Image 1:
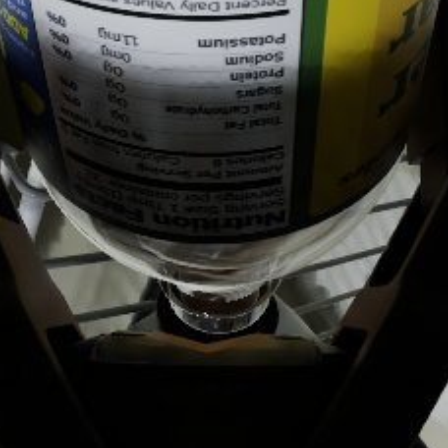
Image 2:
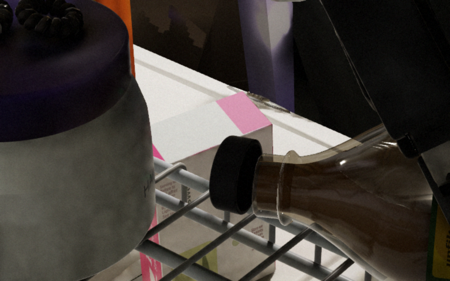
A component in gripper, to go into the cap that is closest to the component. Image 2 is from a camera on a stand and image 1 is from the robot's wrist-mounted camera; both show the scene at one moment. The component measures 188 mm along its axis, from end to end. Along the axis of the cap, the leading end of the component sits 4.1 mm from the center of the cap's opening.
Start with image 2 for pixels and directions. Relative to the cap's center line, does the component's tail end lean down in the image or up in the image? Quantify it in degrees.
up, 5.8 degrees
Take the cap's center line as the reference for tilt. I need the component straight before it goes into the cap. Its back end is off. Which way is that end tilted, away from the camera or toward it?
Away from the camera.
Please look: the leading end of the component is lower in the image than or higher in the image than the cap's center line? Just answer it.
lower
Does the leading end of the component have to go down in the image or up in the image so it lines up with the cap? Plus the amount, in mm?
up, 2.1 mm
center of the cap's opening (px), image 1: (218, 308)
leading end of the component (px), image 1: (219, 292)
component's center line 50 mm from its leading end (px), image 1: (218, 152)
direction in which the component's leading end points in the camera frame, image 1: [-0.04, 0.77, 0.63]
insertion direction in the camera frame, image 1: [-0.15, 0.82, 0.55]
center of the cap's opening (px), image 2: (249, 177)
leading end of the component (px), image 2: (258, 184)
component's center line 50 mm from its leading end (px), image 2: (387, 197)
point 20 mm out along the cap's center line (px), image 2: (297, 187)
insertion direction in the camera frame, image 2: [-0.92, -0.18, 0.34]
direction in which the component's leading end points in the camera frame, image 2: [-0.97, -0.09, 0.22]
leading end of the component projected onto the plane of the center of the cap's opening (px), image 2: (248, 182)
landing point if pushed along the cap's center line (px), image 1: (217, 301)
